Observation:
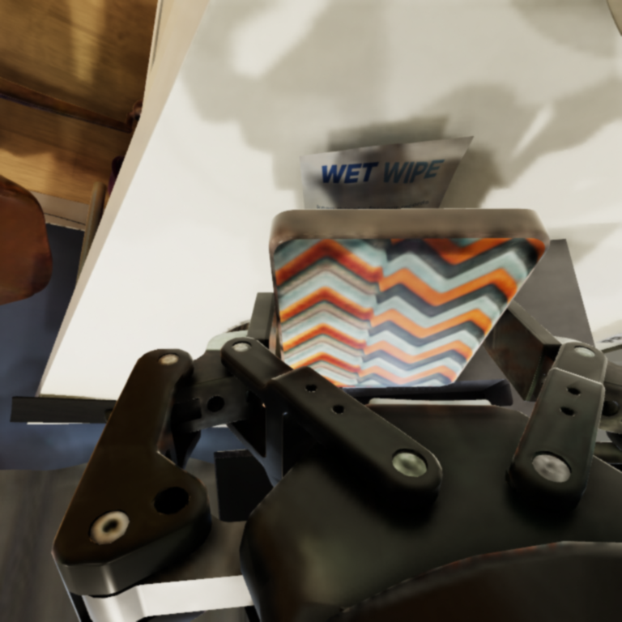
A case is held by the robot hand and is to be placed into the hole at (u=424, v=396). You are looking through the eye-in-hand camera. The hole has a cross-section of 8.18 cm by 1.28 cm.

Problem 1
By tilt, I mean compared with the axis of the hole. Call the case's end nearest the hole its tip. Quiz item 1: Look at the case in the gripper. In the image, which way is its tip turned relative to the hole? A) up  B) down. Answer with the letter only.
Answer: B

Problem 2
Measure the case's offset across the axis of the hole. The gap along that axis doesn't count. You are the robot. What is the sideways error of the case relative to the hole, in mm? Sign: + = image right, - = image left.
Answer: -27 mm

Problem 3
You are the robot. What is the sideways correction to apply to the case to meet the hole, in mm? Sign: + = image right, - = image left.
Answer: +27 mm

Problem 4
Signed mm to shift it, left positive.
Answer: -27 mm

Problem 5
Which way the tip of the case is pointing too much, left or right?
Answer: It points too much to the left.

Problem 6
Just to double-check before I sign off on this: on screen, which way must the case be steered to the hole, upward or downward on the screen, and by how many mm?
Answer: Downward, 9 mm
